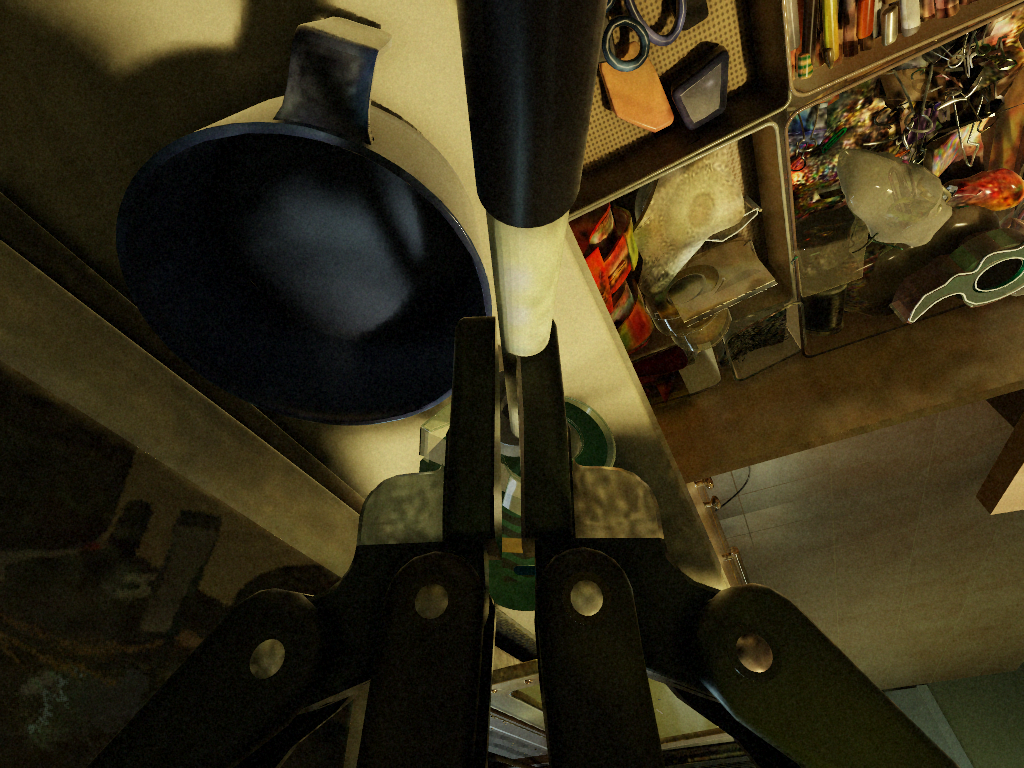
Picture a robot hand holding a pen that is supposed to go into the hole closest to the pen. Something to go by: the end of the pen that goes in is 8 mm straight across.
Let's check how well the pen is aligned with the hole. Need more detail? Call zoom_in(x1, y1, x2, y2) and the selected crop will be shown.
zoom_in(450, 360, 570, 480)
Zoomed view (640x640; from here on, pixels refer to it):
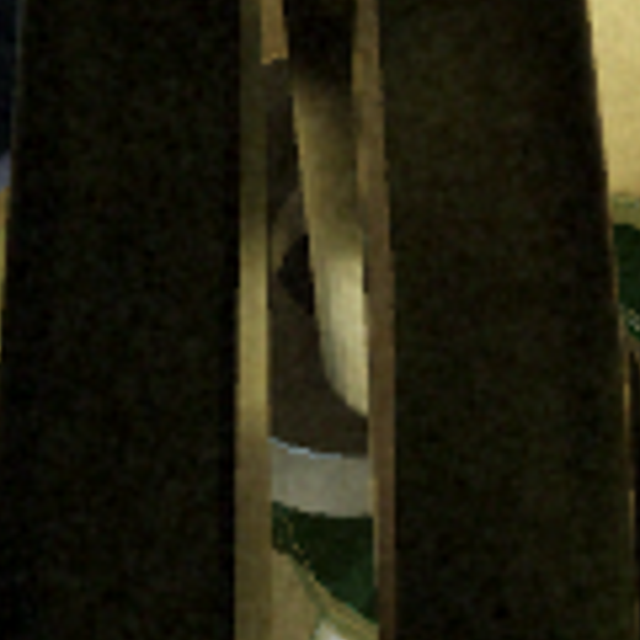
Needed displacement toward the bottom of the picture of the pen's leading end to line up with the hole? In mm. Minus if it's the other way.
-8
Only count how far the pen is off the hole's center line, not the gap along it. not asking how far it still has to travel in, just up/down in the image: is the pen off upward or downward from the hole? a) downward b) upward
a
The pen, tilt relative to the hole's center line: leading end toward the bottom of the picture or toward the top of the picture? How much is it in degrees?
Unclear from this view: probably between 33° up and 19° down. A closer look or another angle would help.
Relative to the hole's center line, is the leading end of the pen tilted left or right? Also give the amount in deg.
Unclear from this view: somewhere between 33° left and 19° right. A closer look or another angle would help.
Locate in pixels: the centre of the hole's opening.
[355, 245]
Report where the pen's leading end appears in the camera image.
[389, 357]
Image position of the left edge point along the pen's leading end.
[322, 357]
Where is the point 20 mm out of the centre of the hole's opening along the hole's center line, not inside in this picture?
[363, 177]
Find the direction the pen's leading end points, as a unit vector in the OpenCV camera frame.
[0.02, 0.27, 0.96]
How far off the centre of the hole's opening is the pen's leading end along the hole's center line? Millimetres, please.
Unclear from nearly end-on: probably 4 to 21 mm. A side view would settle it.
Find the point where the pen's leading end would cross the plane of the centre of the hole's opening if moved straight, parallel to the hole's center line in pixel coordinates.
[385, 374]
